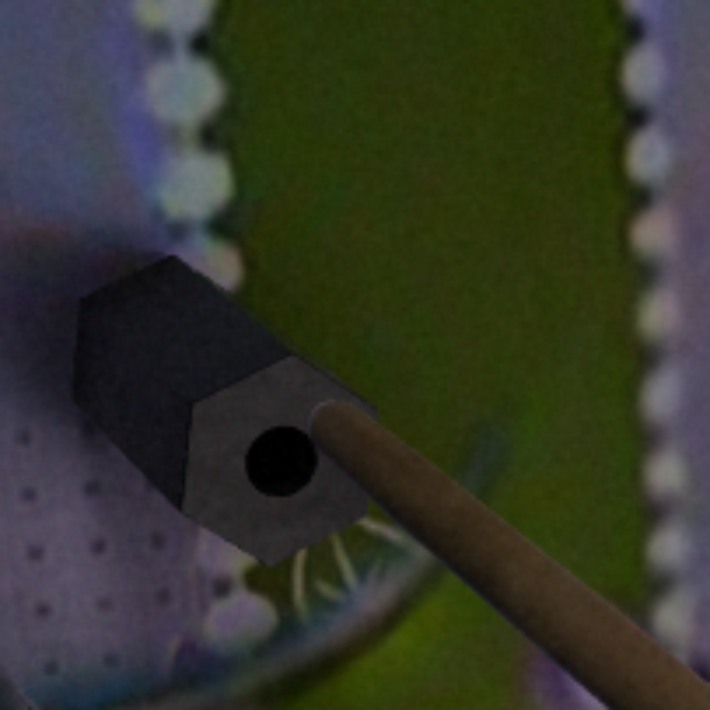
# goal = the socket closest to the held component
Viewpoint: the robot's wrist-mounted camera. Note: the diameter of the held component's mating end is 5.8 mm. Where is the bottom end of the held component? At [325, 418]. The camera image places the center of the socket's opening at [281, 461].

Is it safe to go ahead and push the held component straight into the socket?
No. Tilt the held component's tail end 6 deg to the left and 6 deg toward the top of the picture, pivoting on its leading end. Move the held component 8.5 mm toward the bottom of the picture. Then push it straight in.

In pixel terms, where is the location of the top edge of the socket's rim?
[278, 426]

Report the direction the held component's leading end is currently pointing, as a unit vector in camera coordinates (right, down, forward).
[-0.58, -0.43, 0.70]

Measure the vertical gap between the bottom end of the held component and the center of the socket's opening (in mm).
15.0 mm

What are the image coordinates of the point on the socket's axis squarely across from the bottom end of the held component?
[336, 512]

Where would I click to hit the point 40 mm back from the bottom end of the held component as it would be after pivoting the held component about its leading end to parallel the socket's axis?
[500, 567]

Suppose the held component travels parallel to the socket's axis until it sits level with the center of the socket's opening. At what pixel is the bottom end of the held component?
[270, 371]
